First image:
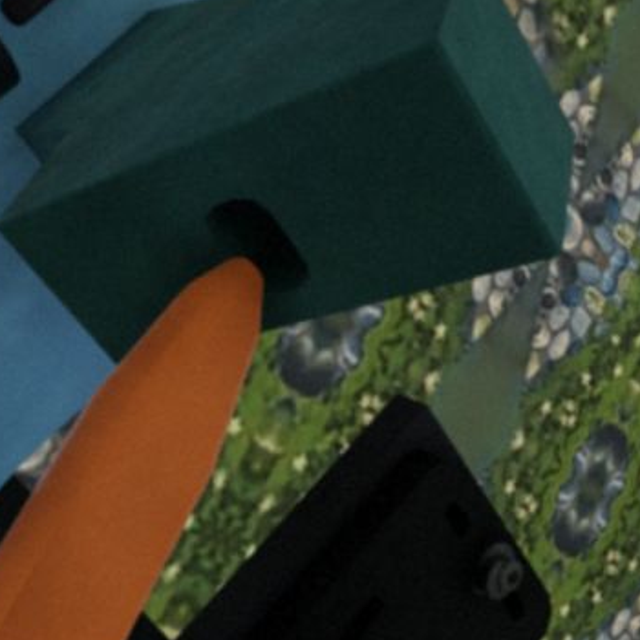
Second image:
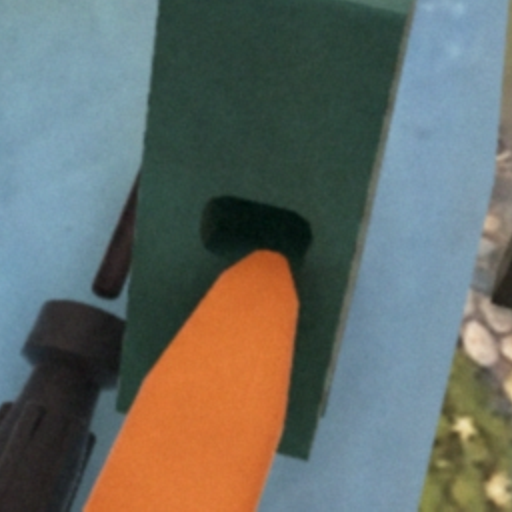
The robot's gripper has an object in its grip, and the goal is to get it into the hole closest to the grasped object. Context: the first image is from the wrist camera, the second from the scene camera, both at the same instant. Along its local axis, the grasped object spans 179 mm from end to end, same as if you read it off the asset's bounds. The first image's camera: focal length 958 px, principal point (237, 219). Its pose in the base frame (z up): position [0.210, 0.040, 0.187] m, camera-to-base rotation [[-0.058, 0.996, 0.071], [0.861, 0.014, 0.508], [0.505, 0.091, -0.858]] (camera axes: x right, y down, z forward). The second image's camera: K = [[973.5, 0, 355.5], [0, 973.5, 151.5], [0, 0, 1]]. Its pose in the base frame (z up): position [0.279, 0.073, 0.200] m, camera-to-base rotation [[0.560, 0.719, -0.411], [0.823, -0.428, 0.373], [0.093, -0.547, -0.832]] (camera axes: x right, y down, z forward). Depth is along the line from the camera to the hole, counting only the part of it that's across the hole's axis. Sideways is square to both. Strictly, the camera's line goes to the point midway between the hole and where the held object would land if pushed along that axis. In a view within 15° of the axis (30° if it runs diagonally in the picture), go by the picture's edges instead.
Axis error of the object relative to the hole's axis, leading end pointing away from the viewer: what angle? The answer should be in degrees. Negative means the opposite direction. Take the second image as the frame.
-5.4
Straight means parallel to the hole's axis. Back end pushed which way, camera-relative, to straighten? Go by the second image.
Toward the camera.
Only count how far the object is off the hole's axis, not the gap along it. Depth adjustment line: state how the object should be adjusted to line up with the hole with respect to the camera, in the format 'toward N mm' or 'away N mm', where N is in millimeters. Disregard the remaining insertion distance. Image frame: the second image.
toward 3 mm
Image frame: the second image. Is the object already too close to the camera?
No
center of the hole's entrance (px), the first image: (257, 247)
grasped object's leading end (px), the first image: (243, 272)
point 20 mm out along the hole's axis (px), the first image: (206, 354)
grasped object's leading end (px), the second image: (269, 265)
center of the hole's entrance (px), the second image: (255, 234)
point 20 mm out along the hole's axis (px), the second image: (216, 313)
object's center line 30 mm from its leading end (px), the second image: (208, 418)
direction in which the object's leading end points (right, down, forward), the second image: [0.16, -0.49, 0.86]
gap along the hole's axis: 1 mm
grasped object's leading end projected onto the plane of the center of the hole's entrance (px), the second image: (270, 263)
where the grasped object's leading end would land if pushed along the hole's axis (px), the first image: (245, 269)
